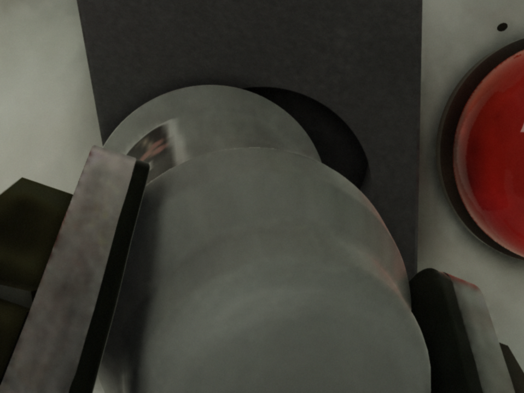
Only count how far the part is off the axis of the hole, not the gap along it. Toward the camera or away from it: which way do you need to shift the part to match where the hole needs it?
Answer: Away
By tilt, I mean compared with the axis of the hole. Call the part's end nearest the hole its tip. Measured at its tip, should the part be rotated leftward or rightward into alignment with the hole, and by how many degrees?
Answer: Rightward, 13°
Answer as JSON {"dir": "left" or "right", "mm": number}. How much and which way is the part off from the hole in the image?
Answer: {"dir": "left", "mm": 9.6}
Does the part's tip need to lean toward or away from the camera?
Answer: It needs to lean toward the camera.
